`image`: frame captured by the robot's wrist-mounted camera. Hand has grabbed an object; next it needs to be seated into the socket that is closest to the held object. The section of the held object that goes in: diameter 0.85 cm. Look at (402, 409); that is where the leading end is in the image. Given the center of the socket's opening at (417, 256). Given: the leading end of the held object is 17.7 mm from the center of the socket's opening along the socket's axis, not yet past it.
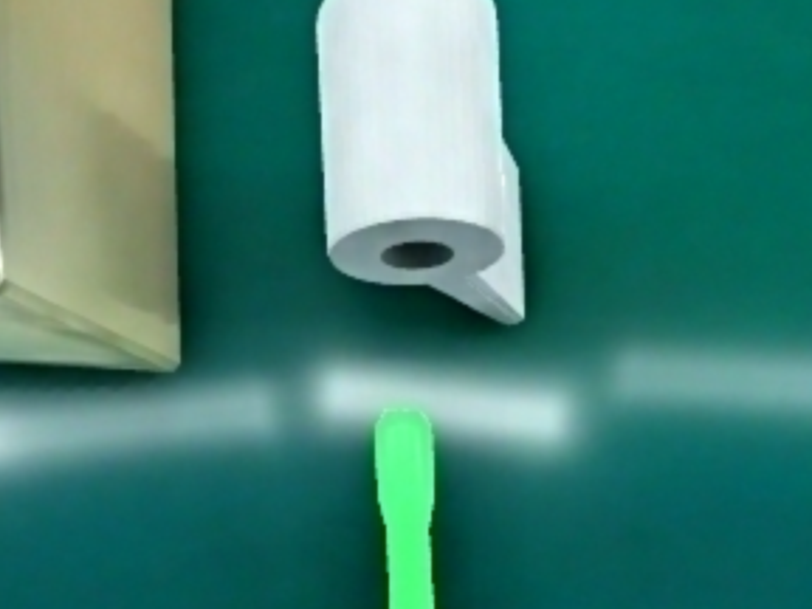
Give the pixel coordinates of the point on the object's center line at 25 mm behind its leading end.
(409, 570)
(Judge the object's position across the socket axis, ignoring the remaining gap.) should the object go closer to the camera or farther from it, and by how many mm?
closer to the camera, 13.9 mm
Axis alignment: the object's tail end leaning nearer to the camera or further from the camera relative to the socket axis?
Further
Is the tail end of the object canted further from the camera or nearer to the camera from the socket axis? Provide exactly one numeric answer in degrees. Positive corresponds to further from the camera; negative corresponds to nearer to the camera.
8
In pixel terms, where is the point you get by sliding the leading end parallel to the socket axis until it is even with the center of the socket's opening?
(396, 291)
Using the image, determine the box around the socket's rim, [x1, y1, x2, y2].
[380, 241, 453, 269]
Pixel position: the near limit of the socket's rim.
(417, 241)
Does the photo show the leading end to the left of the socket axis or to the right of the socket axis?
Left
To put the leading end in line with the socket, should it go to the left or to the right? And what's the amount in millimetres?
Right, 3.0 mm
